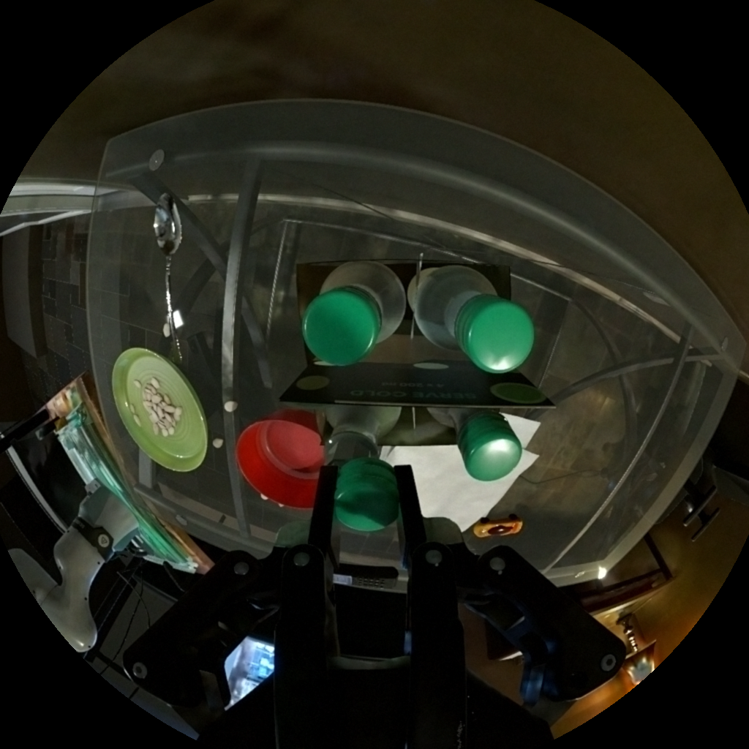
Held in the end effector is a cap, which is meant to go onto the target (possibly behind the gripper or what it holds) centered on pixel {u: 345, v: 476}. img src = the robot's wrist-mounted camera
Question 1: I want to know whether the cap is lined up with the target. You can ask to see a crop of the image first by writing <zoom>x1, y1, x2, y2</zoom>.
<zoom>300, 400, 450, 550</zoom>
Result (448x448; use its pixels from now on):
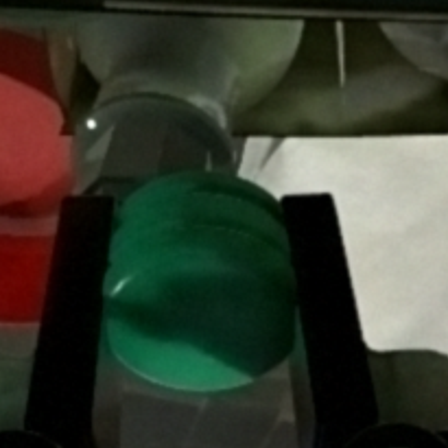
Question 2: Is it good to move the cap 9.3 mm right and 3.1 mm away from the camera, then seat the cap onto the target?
No. That move goes the wrong way. Tilt the cap's tail end 3.5° left and 4.5° away from the camera, pivoting on its leading end. Move the cap 9.3 mm left and 3.1 mm away from the camera. Then push it straight on.
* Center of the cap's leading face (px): [202, 244]
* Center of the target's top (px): [137, 228]
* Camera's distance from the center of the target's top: 12.1 cm
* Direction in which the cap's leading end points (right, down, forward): [-0.01, -0.30, 0.95]
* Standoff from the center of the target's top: 4.4 mm
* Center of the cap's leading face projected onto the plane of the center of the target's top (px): [205, 223]
